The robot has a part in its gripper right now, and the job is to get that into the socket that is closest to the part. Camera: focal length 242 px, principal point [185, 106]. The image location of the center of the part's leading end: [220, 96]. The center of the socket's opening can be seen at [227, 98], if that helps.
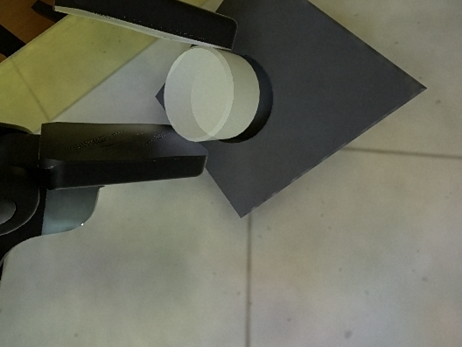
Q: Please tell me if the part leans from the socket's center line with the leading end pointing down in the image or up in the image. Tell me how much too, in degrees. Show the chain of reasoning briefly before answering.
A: Leading end at [220, 96]
10 mm back along its center line: [199, 93]
If it were straight, that would be at [203, 96]
The difference has a component of 2.3 px up in the image
At about 3.51 px/mm, that's 2.3 / 3.51 = 0.7 mm
Its tail end leans asin(0.7 / 10) = 4° that way, so its leading end points down in the image
Answer: Down, 4 degrees

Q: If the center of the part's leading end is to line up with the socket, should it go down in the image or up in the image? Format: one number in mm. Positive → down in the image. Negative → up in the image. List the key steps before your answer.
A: Leading end at [220, 96], socket at [227, 98]
Gap along the axis ≈ 5.0 mm
Pushed straight in, it lands at [228, 95]
Its miss has a component of 2.2 px up in the image
Scale that way ≈ 3.01 px/mm
Offset = 2.2 / 3.01 = 0.7 mm
Answer: 0.7

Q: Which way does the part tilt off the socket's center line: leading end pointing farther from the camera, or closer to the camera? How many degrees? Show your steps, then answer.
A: If it were straight, the part would be seen about 30° from end-on
It's seen about 39° from end-on
Its tail end leans 39 - 30 = 9° farther from the camera, so its leading end points closer to the camera
Answer: Closer, 9 degrees

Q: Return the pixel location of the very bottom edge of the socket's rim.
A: [228, 143]

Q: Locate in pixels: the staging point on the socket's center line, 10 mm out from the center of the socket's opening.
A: [211, 98]

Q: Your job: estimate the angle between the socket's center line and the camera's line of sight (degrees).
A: 28 degrees

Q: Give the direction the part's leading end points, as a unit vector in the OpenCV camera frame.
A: [0.73, 0.03, 0.69]

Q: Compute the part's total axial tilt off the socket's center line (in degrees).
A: 9 degrees
